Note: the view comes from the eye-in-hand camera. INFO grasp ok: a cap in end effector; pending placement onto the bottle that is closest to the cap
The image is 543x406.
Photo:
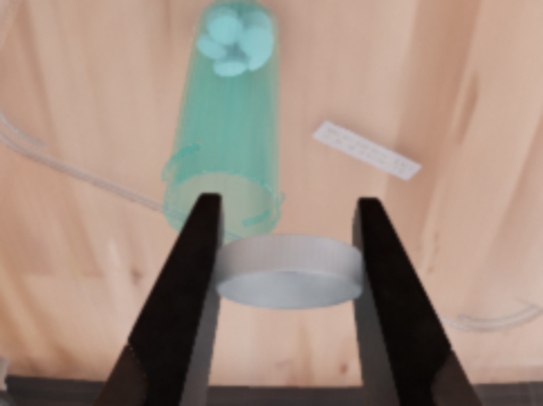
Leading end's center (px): [289, 257]
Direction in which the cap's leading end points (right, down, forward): [0.01, -0.93, 0.37]
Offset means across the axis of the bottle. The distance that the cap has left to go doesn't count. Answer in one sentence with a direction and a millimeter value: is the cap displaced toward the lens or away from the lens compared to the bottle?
It is displaced 1.0 mm toward the lens.
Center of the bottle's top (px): [221, 211]
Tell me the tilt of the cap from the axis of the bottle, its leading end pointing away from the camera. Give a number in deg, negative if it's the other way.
-19
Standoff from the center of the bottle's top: 11.1 mm
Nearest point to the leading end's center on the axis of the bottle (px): [217, 258]
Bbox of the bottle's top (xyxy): [162, 169, 281, 248]
